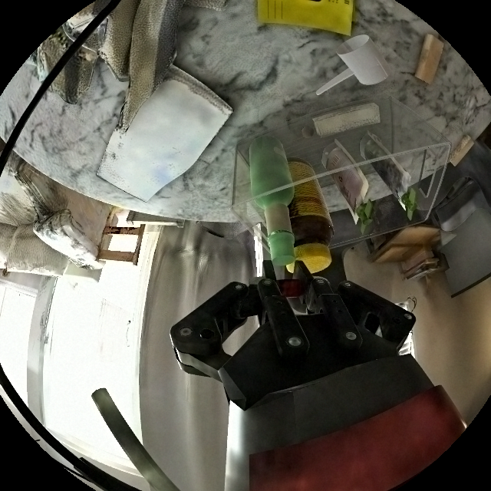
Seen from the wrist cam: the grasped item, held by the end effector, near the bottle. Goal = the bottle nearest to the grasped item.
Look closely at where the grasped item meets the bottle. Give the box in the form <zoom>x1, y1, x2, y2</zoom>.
<zoom>230, 220, 340, 330</zoom>
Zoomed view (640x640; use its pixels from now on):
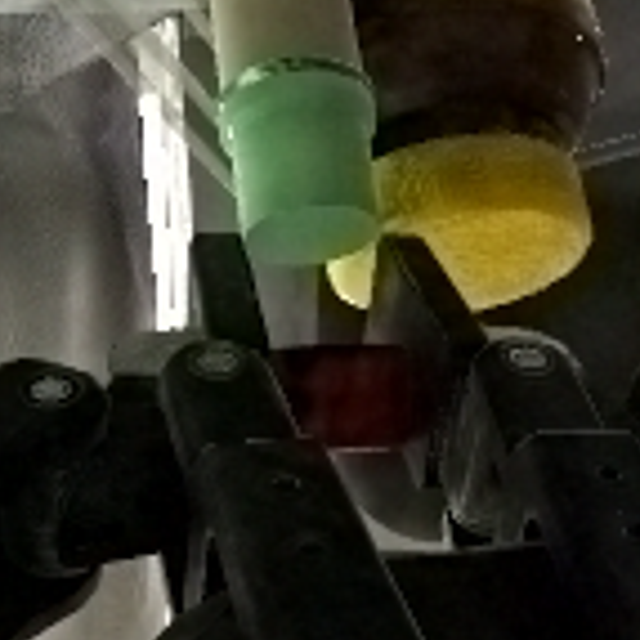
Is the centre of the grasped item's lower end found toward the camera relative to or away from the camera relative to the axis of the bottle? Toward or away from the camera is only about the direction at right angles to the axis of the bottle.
toward
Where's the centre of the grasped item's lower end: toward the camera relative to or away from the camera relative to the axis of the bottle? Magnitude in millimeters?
toward, 12.6 mm
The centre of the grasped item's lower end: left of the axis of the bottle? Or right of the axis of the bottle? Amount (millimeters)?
left, 0.5 mm
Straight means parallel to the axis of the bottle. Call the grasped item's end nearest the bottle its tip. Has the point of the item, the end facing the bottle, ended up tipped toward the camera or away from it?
Toward the camera
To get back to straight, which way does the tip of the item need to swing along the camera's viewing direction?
Away from the camera
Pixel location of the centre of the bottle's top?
[311, 237]
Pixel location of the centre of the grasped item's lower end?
[321, 353]
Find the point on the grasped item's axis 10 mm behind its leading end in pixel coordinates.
[323, 427]
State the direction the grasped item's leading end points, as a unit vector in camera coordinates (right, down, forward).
[0.00, -0.96, 0.27]
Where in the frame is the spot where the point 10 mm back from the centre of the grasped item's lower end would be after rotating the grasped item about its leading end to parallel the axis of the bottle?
[329, 423]
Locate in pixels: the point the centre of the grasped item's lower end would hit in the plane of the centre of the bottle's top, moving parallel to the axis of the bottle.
[304, 200]
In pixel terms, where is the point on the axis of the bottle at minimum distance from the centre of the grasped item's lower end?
[328, 381]
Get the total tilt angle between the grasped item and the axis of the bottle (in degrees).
14.7°
